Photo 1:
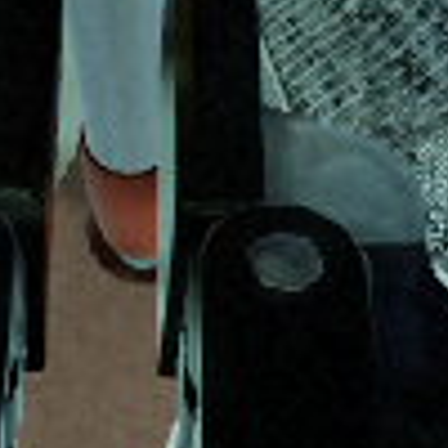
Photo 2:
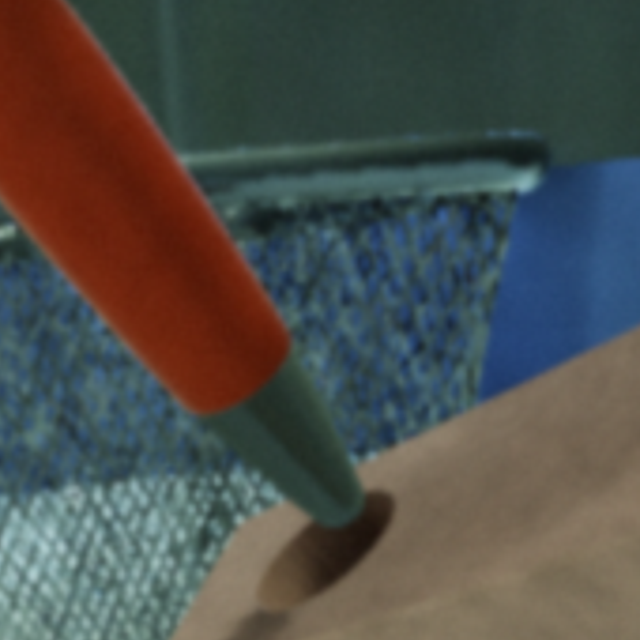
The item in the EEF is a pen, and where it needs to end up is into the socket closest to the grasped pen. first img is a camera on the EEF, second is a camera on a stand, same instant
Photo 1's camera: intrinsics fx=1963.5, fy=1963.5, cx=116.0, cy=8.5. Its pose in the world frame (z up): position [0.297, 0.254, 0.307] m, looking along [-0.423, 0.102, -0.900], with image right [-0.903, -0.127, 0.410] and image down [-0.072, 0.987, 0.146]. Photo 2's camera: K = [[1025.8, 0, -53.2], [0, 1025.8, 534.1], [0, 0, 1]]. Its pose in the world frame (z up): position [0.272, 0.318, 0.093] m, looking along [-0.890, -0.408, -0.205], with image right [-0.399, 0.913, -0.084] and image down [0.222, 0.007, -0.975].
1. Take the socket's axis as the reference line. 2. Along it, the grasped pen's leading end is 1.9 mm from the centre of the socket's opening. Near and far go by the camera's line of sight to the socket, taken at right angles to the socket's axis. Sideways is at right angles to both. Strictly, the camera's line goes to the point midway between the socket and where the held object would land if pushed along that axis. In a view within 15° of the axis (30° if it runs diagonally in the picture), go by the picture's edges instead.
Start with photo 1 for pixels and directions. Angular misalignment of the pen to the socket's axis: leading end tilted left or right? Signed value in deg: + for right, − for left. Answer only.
7.4

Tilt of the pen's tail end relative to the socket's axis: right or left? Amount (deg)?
Left, 7.4°

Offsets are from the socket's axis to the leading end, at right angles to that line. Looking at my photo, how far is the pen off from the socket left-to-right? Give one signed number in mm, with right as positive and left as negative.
+1.5 mm

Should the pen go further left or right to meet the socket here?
left

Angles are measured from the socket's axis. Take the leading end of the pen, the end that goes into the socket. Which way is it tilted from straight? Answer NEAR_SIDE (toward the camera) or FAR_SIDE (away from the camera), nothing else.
FAR_SIDE

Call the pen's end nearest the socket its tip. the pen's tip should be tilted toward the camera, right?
yes

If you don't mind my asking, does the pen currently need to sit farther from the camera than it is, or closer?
farther

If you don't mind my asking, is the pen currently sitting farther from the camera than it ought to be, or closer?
closer
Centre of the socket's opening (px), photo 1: (140, 233)
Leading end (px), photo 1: (143, 253)
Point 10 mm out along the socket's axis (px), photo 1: (154, 202)
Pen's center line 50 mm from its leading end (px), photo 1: (131, 144)
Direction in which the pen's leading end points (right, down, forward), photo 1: [0.04, 0.36, 0.93]
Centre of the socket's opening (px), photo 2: (322, 550)
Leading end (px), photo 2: (344, 511)
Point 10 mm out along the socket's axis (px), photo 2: (245, 472)
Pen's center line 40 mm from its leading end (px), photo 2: (62, 143)
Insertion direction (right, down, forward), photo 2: [0.71, 0.69, 0.11]
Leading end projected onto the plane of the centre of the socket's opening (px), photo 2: (359, 526)
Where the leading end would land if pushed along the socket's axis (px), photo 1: (140, 259)

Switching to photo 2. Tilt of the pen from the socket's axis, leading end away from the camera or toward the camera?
Away

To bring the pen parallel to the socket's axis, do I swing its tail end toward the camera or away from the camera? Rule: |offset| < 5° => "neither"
Away
